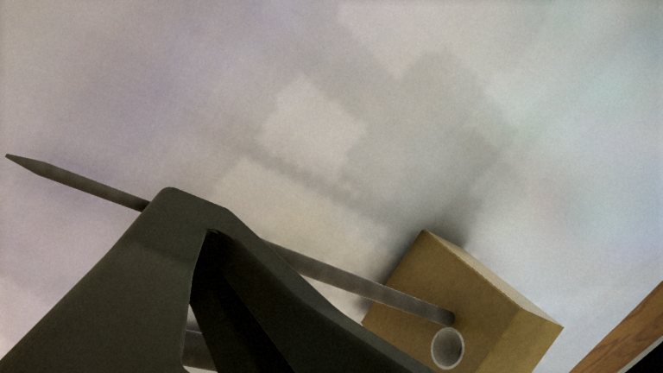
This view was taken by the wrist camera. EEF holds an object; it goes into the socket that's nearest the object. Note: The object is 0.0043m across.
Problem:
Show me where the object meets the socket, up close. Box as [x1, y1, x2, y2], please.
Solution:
[330, 210, 480, 360]
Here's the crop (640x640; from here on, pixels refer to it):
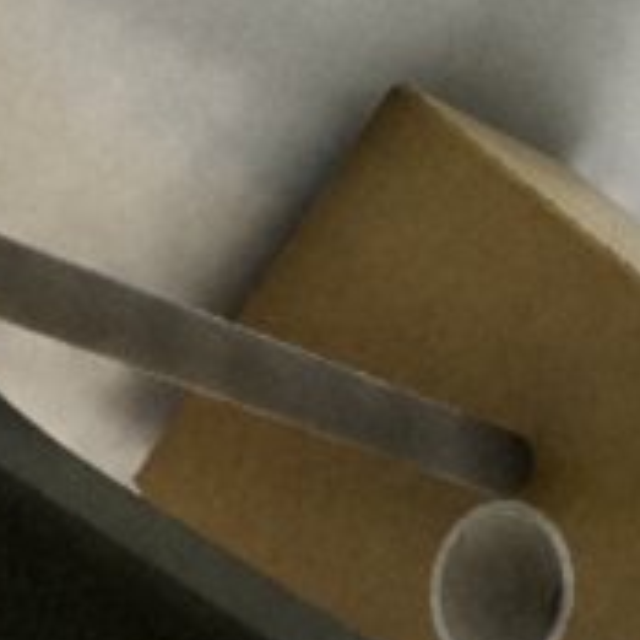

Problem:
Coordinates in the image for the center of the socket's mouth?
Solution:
[499, 588]

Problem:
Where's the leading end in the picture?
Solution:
[506, 464]

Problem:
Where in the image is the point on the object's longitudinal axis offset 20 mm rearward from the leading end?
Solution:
[306, 390]

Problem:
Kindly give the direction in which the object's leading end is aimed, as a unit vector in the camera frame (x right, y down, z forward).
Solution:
[0.74, 0.38, 0.55]

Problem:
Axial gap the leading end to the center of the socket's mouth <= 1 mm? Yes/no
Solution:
yes

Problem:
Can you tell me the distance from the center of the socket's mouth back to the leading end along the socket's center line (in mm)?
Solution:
0

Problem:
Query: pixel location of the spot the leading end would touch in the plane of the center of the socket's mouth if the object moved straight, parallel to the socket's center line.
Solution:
[510, 466]

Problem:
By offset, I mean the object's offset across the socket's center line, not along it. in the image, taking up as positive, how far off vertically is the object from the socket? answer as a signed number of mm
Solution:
+8 mm

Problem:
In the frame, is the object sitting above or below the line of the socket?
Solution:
Above

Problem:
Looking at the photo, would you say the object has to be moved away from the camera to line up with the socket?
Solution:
No

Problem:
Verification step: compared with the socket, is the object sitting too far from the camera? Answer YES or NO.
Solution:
YES

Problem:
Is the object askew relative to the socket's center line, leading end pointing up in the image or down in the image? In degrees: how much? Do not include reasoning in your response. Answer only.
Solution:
0 degrees

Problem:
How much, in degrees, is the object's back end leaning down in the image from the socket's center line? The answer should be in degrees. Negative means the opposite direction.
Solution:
0

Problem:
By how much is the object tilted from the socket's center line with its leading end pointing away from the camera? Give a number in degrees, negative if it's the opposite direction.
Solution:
1
